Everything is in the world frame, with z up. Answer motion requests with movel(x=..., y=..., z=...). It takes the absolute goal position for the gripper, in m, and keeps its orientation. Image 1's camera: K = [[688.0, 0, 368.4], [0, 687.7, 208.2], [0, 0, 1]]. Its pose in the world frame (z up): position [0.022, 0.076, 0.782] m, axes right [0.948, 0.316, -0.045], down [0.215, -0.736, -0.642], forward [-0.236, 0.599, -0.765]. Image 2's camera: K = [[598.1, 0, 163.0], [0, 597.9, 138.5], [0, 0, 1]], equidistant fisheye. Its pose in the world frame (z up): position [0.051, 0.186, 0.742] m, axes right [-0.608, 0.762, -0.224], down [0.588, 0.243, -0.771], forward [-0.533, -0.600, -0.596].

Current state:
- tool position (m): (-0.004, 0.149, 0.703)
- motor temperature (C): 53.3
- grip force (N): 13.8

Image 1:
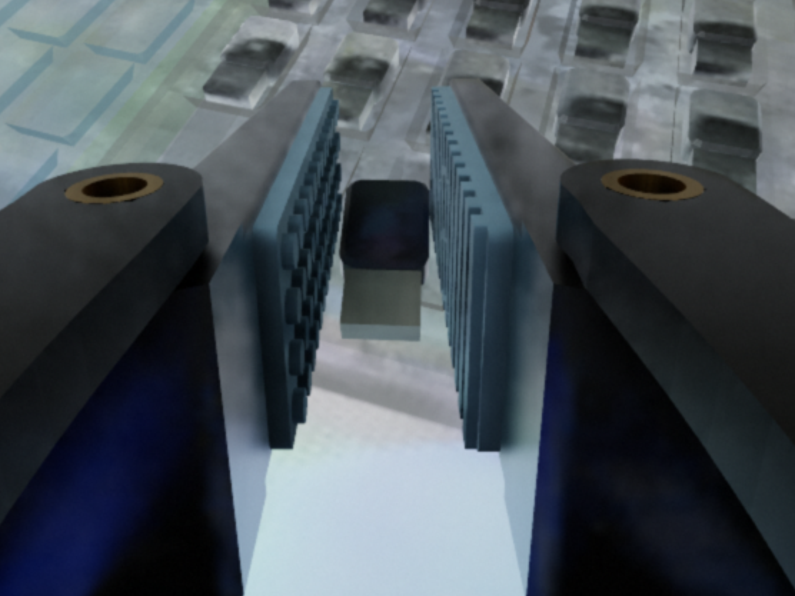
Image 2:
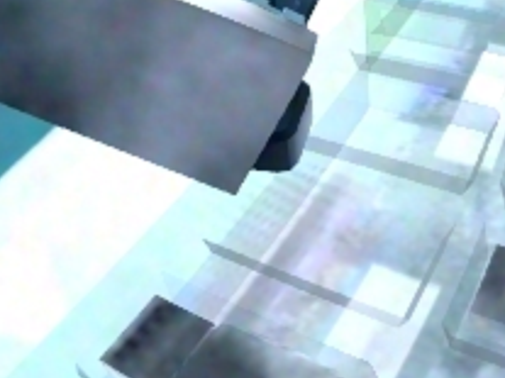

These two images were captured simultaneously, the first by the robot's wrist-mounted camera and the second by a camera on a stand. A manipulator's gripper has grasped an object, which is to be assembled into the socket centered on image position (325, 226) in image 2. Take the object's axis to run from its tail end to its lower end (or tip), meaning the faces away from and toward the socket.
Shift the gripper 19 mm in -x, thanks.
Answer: movel(x=-0.023, y=0.149, z=0.703)
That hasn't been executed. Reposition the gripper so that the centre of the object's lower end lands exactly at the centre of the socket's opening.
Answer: movel(x=-0.003, y=0.168, z=0.693)
